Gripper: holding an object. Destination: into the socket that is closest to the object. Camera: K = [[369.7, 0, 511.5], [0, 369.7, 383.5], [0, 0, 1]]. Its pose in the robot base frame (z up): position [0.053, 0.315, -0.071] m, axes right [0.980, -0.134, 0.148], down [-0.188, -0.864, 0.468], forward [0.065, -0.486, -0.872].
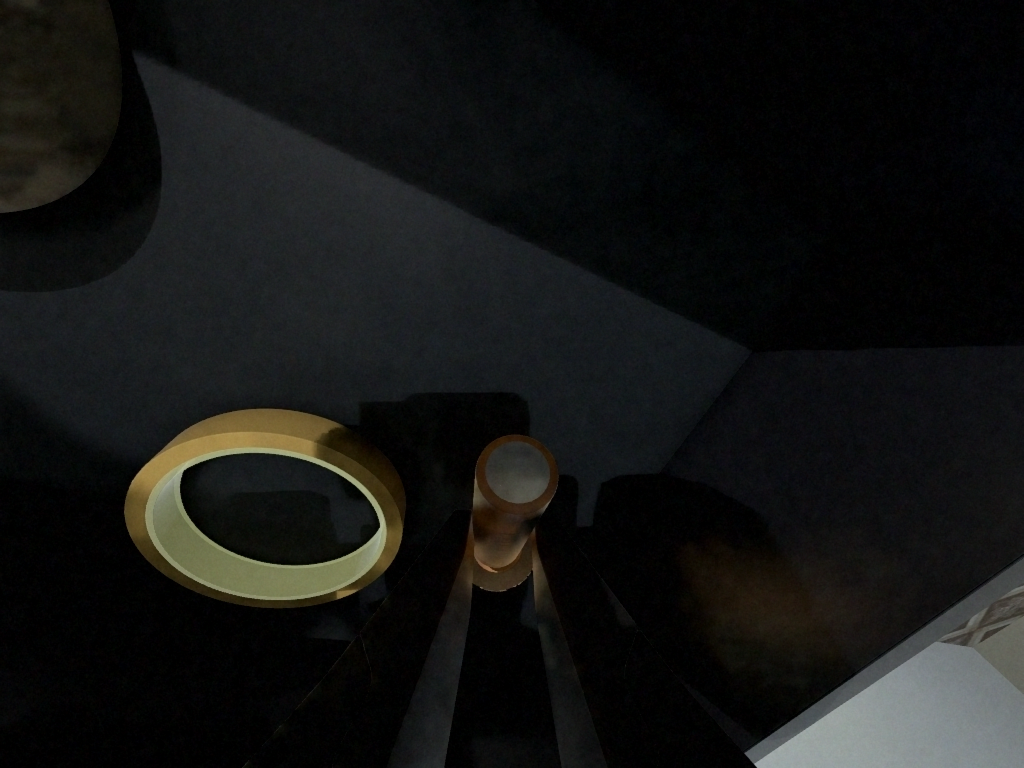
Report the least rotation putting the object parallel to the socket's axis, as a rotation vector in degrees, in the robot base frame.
[7, -5, 8]
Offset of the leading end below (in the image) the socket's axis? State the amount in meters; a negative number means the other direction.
-0.0002
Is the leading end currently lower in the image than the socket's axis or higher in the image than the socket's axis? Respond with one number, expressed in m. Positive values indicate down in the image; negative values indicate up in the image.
-0.0002
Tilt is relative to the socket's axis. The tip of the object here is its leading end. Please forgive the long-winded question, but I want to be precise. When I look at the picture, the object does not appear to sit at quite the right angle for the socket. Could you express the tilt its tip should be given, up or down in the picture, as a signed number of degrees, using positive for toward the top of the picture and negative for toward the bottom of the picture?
+8.4°
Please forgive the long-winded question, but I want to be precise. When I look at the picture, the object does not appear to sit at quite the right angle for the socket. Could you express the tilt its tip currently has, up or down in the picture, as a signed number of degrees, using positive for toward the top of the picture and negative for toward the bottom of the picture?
-8.4°
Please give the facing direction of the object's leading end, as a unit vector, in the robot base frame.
[-0.16, -0.88, -0.45]
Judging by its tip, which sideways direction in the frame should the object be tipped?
Right
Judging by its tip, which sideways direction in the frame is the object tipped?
Left
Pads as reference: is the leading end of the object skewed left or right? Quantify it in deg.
6.2 deg left
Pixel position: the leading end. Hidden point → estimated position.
(495, 541)
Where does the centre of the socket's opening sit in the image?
(497, 544)
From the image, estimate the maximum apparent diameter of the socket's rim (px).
54
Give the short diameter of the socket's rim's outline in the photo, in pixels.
50
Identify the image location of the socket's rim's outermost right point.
(522, 544)
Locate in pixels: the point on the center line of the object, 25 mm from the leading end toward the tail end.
(504, 514)
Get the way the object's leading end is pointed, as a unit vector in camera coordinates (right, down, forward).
[-0.11, 0.58, 0.81]
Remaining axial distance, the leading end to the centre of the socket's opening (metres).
Can't tell exactly when looking along the axis: probably 0.0050 to 0.0180 m. A side view would help.
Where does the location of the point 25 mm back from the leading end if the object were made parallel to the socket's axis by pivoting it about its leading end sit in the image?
(488, 532)
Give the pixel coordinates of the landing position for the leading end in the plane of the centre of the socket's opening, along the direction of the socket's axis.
(498, 543)
